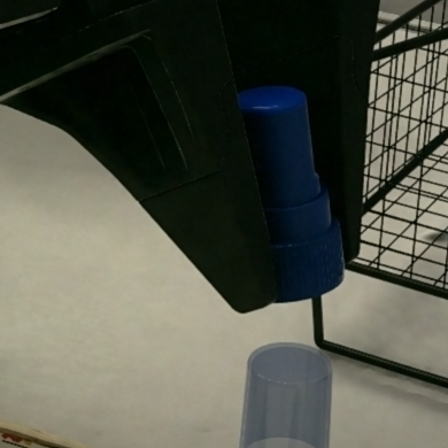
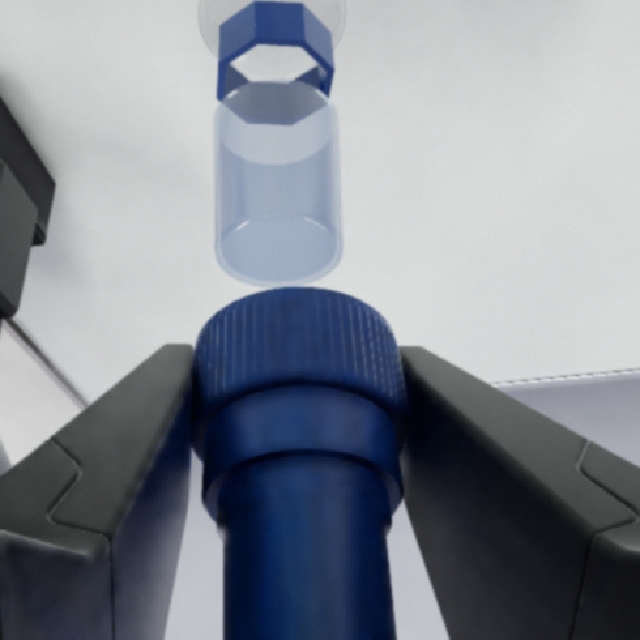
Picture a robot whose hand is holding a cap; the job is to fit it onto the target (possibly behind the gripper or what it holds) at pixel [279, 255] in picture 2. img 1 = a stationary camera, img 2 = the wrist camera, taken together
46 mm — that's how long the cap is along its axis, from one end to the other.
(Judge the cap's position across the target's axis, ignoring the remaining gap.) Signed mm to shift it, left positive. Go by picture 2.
1.9 mm
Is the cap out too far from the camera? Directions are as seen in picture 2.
No
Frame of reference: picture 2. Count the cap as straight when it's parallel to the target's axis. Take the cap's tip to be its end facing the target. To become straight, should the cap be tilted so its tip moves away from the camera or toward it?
It should be tilted so its tip moves toward the camera.
